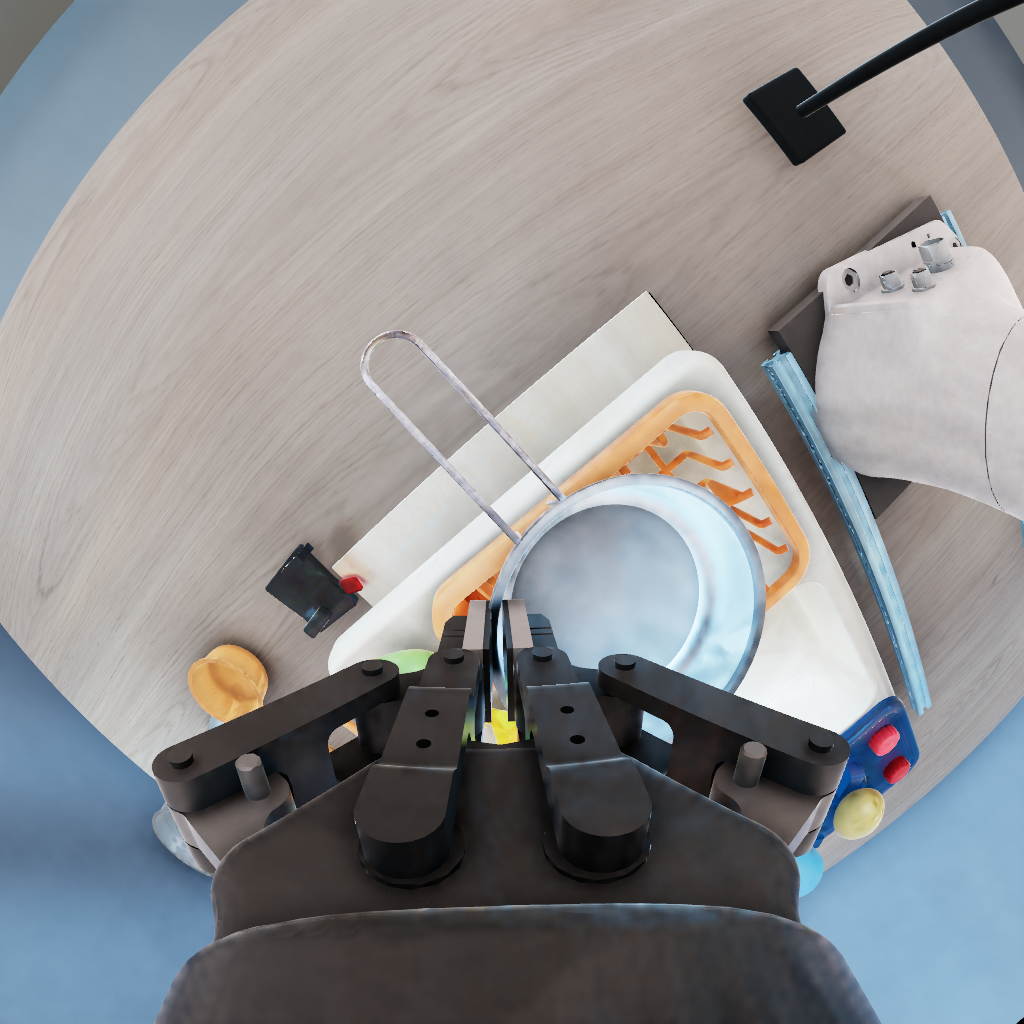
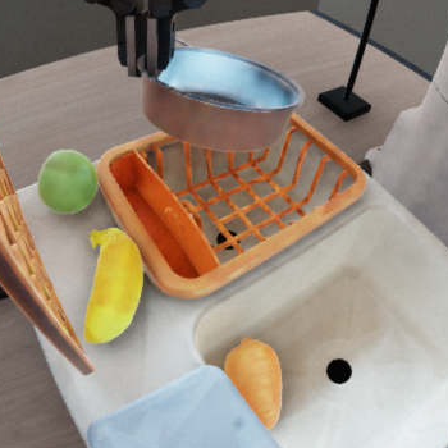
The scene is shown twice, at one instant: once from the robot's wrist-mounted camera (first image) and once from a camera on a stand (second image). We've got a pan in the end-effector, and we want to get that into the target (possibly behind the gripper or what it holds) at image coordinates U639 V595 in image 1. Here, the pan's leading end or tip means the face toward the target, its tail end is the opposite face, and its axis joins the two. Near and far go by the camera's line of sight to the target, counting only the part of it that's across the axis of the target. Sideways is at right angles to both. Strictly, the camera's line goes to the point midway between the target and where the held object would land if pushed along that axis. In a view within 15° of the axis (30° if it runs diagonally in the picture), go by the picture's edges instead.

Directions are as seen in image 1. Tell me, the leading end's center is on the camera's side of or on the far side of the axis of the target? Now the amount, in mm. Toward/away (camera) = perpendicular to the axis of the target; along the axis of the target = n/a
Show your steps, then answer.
Image 1: leading end at [610, 605], target at [639, 595]
Image 2: leading end at [212, 116], target at [238, 169]
Let g be the gap along the axis, d the offset away from image 1's camera, and s the offset to the right in image 1
s ≈ -12.2 mm
In image 1 it looks -2.6 mm out along the axis: 0.54 g + 0.84 d + 0.04 s = -2.6
In image 2 it looks 29.4 mm out along the axis: 0.72 g - 0.6 d + 0.35 s = 29.4
Solving: g = 29.1 mm, d = -21.2 mm
Answer: camera's side, 21.2 mm
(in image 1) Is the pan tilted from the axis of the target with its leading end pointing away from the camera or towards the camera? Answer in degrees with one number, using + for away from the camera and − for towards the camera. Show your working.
Leading end at [610, 605]
20 mm back along its center line: [630, 621]
If it were straight, that would be at [623, 633]
The difference has a component of 6.5 px towards the camera
At about 2.41 px/mm, that's 6.5 / 2.41 = 2.7 mm
Its tail end leans asin(2.7 / 20) = 8° that way, so its leading end points away from the camera
Answer: 8
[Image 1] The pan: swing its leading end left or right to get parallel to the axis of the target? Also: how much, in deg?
right, 12°
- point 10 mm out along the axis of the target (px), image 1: [645, 606]
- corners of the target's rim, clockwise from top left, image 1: [438, 619], [701, 398], [808, 567], [582, 742]
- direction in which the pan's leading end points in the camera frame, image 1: [-0.16, -0.10, 0.98]
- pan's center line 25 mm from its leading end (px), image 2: [220, 78]
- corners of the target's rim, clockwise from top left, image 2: [102, 159], [271, 100], [367, 179], [181, 286]
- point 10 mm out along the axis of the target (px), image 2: [240, 158]
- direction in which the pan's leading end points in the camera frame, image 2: [-0.20, 0.83, 0.52]
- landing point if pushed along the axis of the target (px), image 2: [209, 152]
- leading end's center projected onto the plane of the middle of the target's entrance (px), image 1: [595, 571]
